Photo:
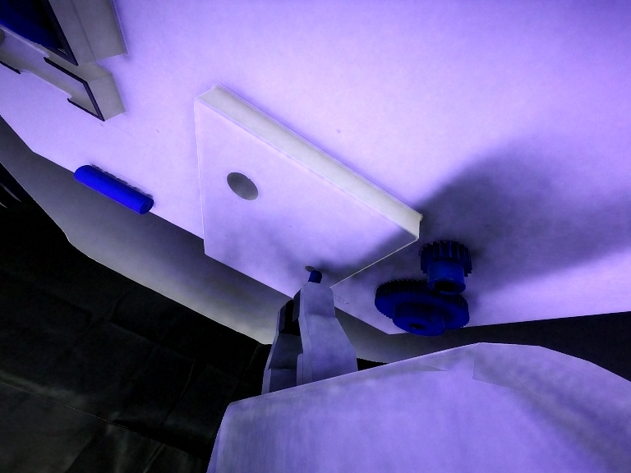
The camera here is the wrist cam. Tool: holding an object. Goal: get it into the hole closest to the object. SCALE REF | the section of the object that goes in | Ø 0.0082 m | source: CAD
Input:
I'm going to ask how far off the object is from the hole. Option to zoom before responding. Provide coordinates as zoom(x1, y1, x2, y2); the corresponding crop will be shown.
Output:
zoom(270, 230, 370, 330)
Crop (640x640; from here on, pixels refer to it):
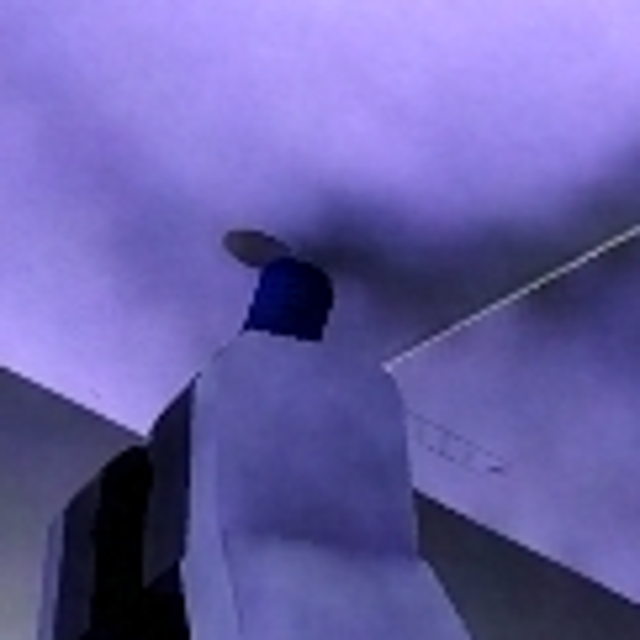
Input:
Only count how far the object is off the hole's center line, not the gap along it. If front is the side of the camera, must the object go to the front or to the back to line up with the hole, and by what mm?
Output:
To the back, 3.7 mm.
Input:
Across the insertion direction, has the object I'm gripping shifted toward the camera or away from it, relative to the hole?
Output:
It has shifted toward the camera.
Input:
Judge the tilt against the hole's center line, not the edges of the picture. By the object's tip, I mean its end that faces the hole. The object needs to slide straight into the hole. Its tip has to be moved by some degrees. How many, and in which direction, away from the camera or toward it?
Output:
10.7 degrees, toward the camera.
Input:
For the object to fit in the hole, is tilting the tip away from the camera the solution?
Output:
No
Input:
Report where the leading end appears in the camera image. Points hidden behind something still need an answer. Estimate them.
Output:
[298, 283]
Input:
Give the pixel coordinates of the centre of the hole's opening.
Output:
[261, 253]
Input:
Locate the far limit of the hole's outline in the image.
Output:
[255, 270]
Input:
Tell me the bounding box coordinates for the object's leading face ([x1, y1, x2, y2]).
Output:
[262, 257, 336, 307]
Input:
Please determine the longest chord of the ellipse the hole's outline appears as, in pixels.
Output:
81 px
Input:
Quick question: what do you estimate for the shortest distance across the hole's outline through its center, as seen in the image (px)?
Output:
36 px
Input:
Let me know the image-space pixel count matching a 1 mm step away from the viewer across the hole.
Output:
4.1
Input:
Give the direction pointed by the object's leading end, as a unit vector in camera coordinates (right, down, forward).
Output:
[0.26, -0.64, 0.72]
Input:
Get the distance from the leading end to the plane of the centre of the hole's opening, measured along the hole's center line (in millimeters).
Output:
3.6 mm
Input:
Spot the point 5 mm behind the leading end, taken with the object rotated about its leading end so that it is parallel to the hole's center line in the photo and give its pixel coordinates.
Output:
[283, 323]
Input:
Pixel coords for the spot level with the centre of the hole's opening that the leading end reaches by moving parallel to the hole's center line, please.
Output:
[309, 255]
